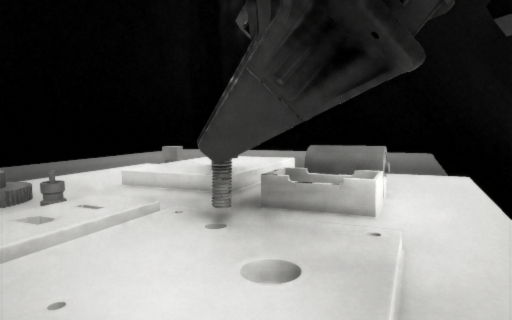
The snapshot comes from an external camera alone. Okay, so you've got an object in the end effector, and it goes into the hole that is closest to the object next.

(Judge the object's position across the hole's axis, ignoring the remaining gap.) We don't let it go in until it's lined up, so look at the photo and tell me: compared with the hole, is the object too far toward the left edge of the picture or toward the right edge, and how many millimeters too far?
Toward the right edge, 2.6 mm
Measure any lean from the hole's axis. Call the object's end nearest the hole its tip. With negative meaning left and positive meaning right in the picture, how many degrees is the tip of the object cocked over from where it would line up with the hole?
-2°
